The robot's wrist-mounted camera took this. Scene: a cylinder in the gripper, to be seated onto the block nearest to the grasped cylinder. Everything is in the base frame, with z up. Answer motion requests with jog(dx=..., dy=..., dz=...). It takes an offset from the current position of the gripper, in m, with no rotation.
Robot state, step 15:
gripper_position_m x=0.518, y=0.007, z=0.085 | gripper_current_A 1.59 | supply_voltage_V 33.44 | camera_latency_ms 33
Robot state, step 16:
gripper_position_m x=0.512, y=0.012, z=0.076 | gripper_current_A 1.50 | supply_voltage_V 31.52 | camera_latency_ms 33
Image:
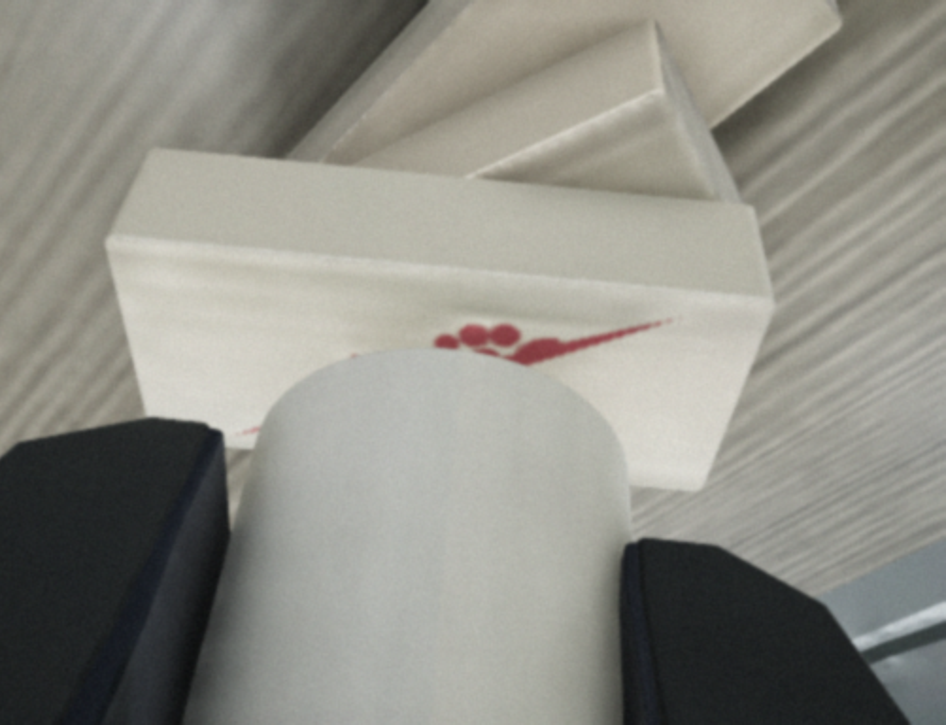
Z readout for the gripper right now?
0.076 m
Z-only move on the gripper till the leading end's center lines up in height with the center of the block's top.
jog(dx=0.000, dy=0.000, dz=-0.020)
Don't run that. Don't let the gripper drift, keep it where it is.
jog(dx=0.000, dy=0.000, dz=0.000)
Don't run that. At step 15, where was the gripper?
x=0.518, y=0.007, z=0.085
